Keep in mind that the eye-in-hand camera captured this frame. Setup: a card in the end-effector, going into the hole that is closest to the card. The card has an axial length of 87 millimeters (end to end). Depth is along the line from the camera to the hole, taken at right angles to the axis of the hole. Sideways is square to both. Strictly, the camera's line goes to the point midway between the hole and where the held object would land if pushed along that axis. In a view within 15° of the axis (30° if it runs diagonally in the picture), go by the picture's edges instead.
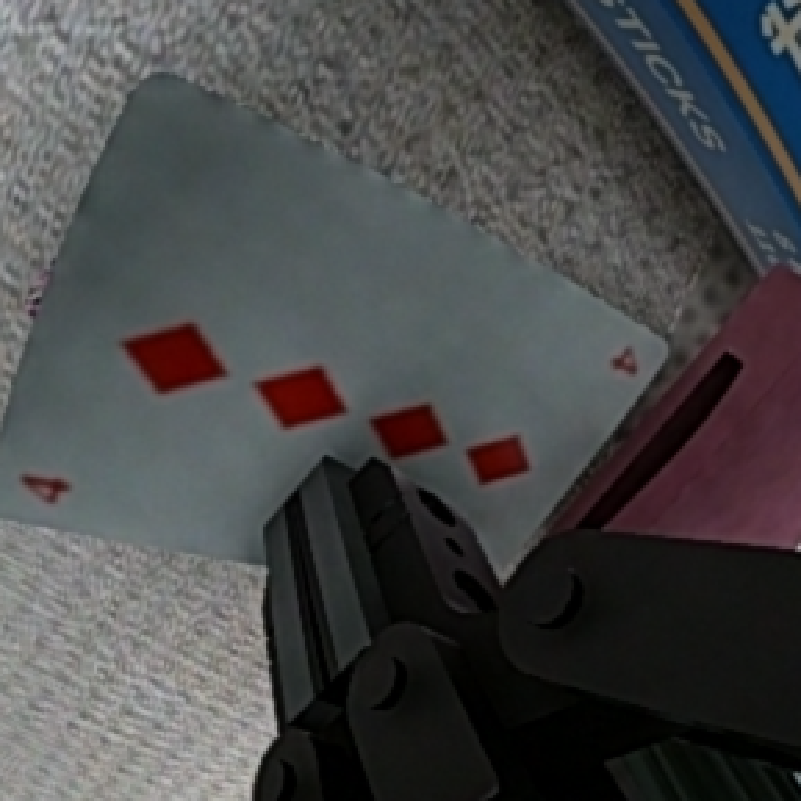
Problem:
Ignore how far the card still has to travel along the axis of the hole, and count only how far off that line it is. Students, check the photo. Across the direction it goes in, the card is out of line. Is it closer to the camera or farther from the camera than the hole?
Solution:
Farther

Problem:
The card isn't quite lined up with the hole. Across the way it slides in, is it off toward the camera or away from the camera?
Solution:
away

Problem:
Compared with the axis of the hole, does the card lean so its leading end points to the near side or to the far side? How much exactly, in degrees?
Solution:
Near side, 6°

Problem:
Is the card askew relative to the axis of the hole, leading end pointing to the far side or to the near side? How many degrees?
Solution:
Near side, 6°

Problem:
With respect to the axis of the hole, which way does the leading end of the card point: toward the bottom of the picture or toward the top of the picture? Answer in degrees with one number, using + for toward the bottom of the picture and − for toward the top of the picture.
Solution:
-4
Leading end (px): (572, 481)
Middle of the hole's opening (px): (618, 498)
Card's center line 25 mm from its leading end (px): (462, 444)
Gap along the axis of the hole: 3.4 mm
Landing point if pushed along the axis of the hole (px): (583, 485)
